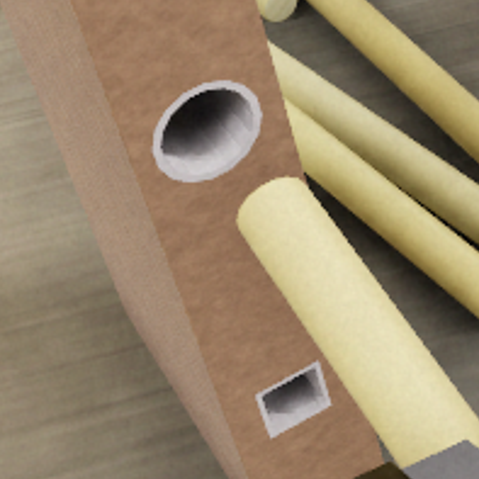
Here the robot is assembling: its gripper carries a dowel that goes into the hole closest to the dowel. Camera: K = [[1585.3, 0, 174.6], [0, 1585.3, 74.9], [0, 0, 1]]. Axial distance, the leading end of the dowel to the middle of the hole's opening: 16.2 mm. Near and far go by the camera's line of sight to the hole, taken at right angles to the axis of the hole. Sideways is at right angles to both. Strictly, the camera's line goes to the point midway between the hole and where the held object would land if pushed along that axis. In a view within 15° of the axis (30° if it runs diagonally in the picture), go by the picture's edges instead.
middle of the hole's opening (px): (207, 132)
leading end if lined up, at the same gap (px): (266, 206)
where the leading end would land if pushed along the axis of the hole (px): (211, 130)

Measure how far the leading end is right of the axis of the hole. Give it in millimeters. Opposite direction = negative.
0

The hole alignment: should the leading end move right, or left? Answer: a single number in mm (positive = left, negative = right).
0
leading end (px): (270, 204)

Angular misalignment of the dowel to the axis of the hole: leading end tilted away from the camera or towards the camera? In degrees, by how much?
towards, 11°

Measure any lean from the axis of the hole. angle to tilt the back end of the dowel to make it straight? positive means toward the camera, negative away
+11°
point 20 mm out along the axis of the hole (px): (281, 225)
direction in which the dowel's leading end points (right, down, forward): [-0.45, -0.64, 0.63]
